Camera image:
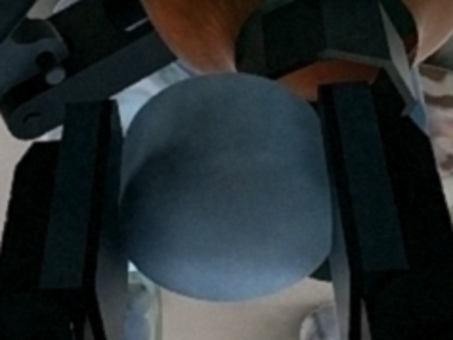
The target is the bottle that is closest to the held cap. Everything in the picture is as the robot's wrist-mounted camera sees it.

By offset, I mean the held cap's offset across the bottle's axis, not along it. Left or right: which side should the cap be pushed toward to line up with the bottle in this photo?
right
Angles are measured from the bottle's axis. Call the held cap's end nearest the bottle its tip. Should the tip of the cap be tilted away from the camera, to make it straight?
No
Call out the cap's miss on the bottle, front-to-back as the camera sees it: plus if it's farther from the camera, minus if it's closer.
+1 mm
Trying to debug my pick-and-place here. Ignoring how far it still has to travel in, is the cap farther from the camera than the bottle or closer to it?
Farther
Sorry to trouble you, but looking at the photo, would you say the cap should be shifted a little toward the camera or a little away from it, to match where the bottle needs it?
toward
